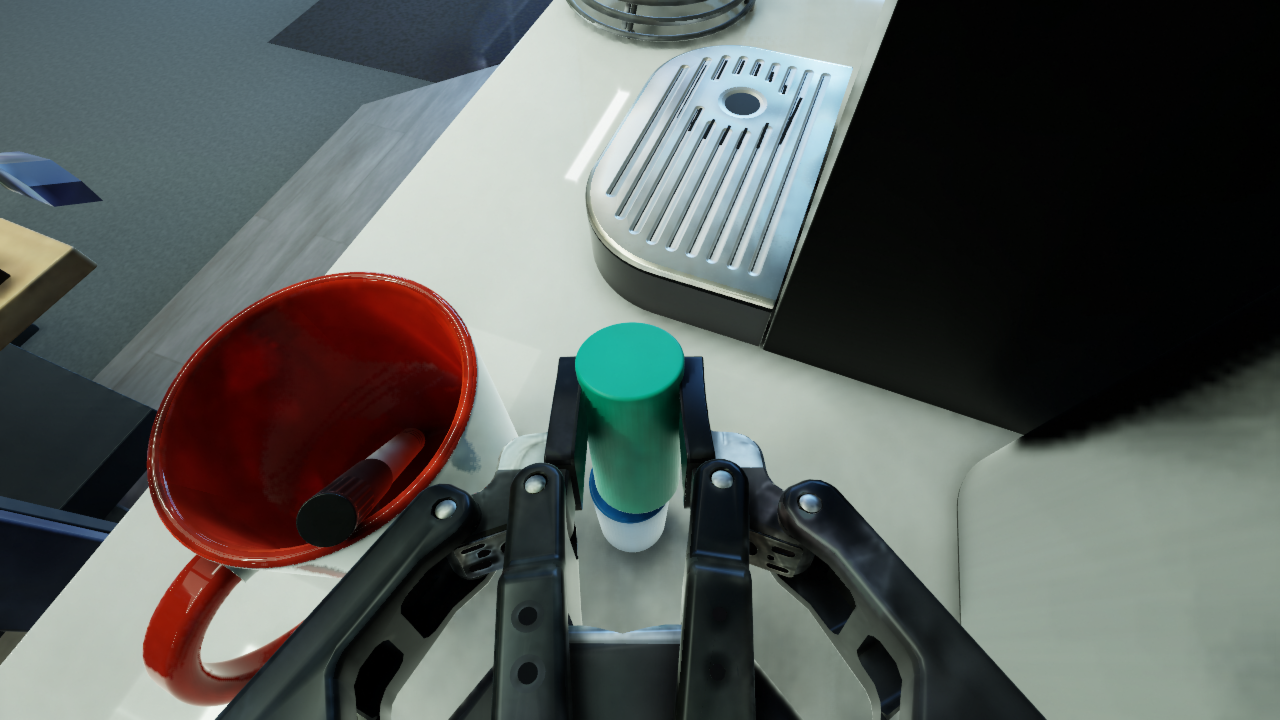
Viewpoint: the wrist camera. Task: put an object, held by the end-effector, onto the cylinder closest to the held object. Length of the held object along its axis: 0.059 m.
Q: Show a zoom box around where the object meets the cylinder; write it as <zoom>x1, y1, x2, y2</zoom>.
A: <zoom>470, 300, 760, 590</zoom>
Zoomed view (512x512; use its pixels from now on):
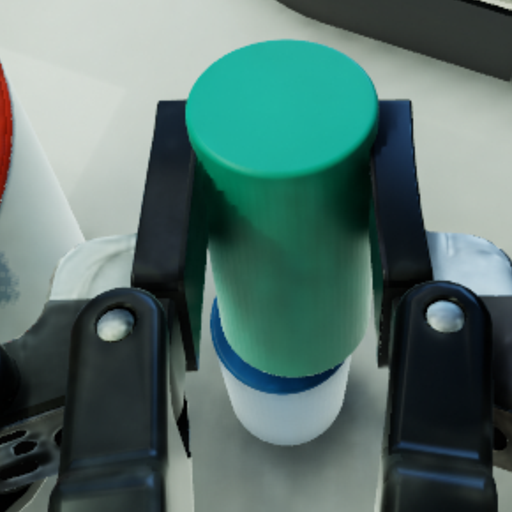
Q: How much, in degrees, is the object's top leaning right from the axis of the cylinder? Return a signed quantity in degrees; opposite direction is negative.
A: 0
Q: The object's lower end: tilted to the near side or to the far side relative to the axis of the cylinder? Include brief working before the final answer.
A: If it were straight, the object would be seen about 17° from end-on
It's seen about 32° from end-on
Its top leans 32 - 17 = 15° to the far side, so its lower end points to the near side
So: Near side
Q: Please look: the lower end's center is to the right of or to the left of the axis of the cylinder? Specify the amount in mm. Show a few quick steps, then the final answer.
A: Lower end at (295, 310), cylinder at (283, 318)
Gap along the axis ≈ 4.2 mm
Pushed straight on, it lands at (295, 316)
Its miss has a component of 12.8 px right
Scale that way ≈ 4.98 px/mm
Offset = 12.8 / 4.98 = 2.6 mm
So: Right, 2.6 mm
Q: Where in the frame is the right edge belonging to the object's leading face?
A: (369, 305)
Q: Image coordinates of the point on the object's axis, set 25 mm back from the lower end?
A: (290, 235)
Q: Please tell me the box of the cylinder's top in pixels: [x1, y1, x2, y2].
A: [209, 248, 356, 394]
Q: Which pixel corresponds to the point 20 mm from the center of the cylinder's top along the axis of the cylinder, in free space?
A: (280, 286)
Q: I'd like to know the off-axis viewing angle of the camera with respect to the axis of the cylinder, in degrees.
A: 16 degrees
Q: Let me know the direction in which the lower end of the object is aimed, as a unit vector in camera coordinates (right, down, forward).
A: [0.03, 0.69, 0.72]
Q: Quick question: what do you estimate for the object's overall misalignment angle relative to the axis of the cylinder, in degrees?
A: 15 degrees
